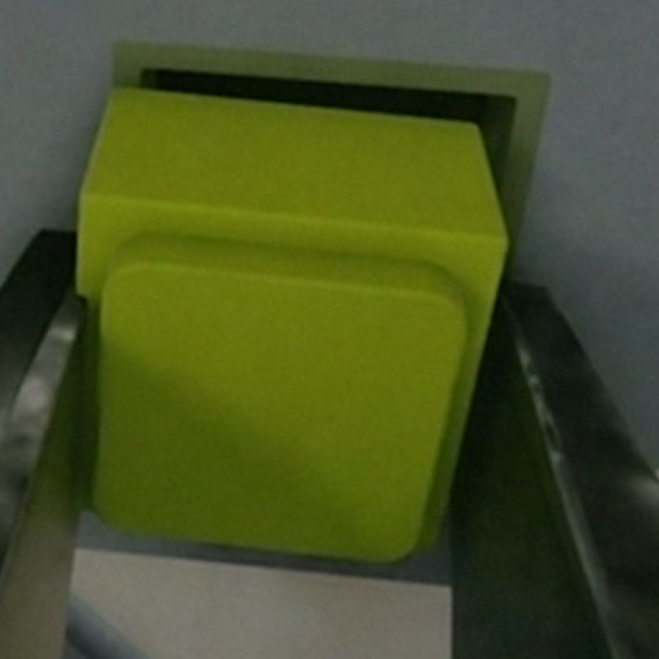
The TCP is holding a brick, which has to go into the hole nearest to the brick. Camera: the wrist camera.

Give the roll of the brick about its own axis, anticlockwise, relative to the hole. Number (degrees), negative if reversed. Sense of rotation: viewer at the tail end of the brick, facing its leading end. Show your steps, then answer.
Across its leading end, its midline runs from x=104, y=238 to x=447, y=275
Matched to the hole, that would run from x=104, y=243 to x=448, y=270
So it's rolled about 2° clockwise
Answer: -2
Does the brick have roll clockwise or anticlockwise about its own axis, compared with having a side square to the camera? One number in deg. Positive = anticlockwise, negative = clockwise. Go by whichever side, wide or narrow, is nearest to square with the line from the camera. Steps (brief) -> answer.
Across its leading end, its midline runs from x=104, y=238 to x=447, y=275
Square to the camera, that would run from x=104, y=249 to x=449, y=263
So it's rolled about 4° clockwise
Answer: -4
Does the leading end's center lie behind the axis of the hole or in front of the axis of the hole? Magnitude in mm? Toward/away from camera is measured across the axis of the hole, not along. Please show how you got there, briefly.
Leading end at x=275, y=256, hole at x=311, y=238
Gap along the axis ≈ 1.0 mm
Pushed straight in, it lands at x=275, y=250
Its miss has a component of 14.0 px away from the viewer
Scale that way ≈ 8.96 px/mm
Offset = 14.0 / 8.96 = 1.6 mm
Answer: Behind, 1.6 mm
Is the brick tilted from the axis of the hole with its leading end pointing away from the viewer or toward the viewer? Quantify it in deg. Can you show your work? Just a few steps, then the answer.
If it were straight, the brick would be seen about 35° from end-on
It's seen about 33° from end-on
Its tail end leans 35 - 33 = 2° toward the viewer, so its leading end points away from the viewer
Answer: Away, 2°
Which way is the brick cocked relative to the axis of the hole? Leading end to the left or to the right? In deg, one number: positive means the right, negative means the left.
-1
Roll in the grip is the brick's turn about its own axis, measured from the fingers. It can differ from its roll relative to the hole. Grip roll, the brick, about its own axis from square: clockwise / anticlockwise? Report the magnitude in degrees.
Clockwise, 1°
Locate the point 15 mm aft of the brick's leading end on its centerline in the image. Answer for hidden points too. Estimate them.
x=271, y=355
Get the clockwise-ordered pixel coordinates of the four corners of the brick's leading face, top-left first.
x=112, y=84, x=479, y=121, x=419, y=409, x=97, y=373
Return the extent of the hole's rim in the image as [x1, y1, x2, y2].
[133, 67, 519, 389]
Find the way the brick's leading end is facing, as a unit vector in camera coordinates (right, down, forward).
[0.09, -0.47, 0.88]
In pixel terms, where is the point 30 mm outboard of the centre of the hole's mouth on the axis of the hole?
x=307, y=468
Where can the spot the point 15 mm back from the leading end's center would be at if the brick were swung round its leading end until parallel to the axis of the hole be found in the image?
x=269, y=359
